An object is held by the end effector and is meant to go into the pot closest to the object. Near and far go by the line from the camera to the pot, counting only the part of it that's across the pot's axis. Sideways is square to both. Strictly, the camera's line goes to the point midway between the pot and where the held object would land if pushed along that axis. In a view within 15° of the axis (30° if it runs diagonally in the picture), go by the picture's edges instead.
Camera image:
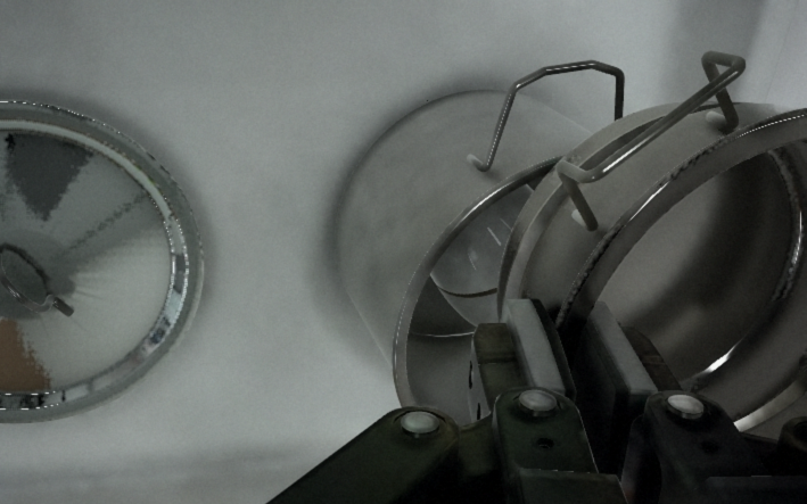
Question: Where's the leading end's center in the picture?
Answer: (651, 265)
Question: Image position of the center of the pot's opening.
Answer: (569, 328)
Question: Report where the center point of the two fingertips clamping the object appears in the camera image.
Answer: (546, 341)
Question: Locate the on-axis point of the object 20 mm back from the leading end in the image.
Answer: (699, 302)
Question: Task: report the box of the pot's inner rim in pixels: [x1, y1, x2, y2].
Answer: [407, 168, 718, 465]
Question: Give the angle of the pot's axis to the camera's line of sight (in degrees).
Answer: 44
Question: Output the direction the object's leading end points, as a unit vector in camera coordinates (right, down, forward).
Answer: [-0.23, -0.42, 0.88]
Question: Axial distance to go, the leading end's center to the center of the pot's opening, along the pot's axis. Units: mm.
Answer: 10 mm
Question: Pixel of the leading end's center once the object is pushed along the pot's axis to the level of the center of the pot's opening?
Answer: (630, 248)
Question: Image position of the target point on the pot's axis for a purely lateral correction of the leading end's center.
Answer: (588, 347)
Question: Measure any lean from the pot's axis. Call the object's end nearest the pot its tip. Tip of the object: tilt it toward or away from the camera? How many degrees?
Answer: Toward, 5°
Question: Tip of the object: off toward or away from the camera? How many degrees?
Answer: Away, 5°
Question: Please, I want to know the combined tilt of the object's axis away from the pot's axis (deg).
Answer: 5
